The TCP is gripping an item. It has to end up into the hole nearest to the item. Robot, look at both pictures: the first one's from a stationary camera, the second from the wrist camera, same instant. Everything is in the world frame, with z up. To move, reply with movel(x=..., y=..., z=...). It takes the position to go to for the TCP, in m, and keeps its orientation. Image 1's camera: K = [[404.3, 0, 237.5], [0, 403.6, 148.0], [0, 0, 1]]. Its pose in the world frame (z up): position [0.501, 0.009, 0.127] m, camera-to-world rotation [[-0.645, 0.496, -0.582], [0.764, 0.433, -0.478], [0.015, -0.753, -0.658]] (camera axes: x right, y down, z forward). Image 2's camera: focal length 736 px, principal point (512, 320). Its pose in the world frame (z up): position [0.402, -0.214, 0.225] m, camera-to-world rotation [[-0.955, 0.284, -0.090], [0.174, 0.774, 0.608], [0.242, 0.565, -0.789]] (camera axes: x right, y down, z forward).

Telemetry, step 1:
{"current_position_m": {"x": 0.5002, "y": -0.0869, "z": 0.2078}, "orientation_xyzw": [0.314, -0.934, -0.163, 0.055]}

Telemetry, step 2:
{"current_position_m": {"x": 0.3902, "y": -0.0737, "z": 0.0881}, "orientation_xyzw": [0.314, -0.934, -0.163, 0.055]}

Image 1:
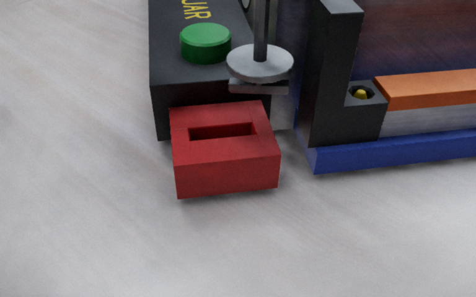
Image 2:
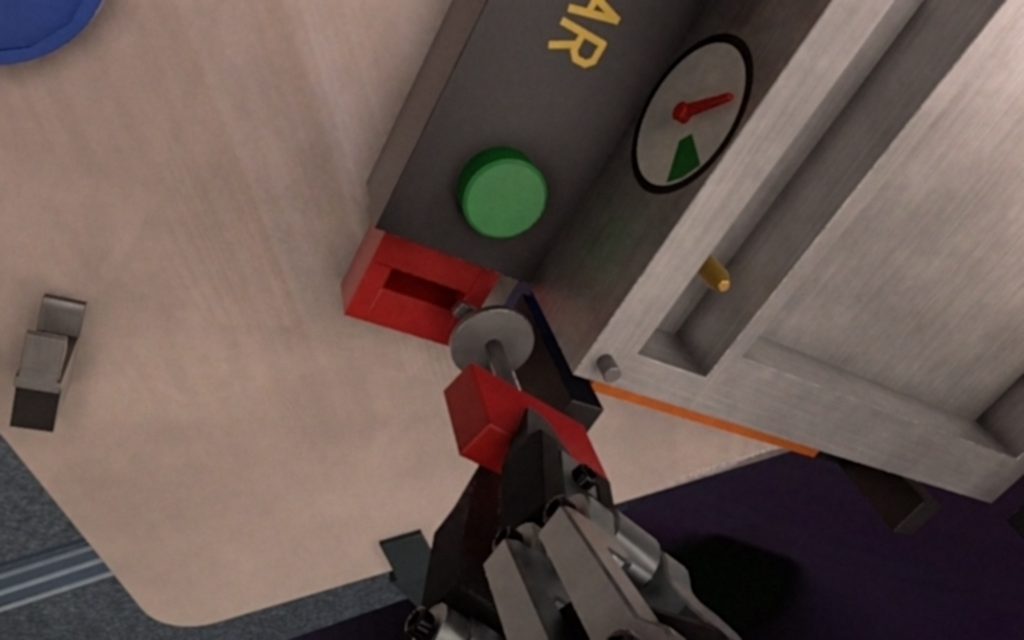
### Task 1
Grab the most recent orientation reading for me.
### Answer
[0.314, -0.934, -0.163, 0.055]
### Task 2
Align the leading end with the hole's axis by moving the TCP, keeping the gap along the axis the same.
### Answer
movel(x=0.4053, y=-0.0802, z=0.0881)
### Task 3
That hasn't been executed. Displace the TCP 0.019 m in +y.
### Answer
movel(x=0.3902, y=-0.0547, z=0.0881)
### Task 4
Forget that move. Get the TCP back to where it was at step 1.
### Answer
movel(x=0.5002, y=-0.0869, z=0.2078)
